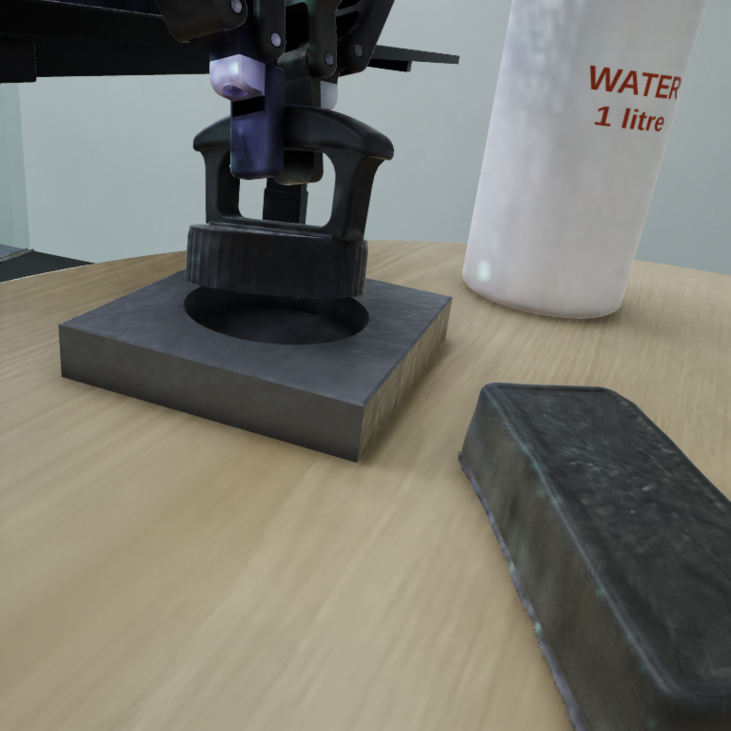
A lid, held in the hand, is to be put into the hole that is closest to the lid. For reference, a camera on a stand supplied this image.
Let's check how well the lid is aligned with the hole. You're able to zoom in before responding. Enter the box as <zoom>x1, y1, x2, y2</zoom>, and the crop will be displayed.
<zoom>50, 20, 490, 460</zoom>
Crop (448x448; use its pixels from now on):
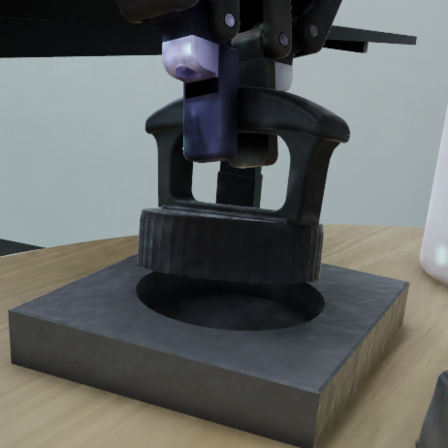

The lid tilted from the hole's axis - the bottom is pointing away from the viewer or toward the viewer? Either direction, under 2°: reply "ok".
Toward

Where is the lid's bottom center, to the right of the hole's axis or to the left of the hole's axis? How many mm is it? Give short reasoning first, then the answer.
Bottom at (229, 271), hole at (232, 293)
Gap along the axis ≈ 9.1 mm
Pushed straight in, it lands at (228, 293)
Its miss has a component of 3.7 px to the left
Scale that way ≈ 2.6 px/mm
Offset = 3.7 / 2.6 = 1.4 mm
Answer: Left, 1.4 mm
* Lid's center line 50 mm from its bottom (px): (238, 135)
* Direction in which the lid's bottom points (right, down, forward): [-0.09, 0.98, 0.20]
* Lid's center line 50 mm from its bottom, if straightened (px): (239, 137)
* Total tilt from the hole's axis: 13°
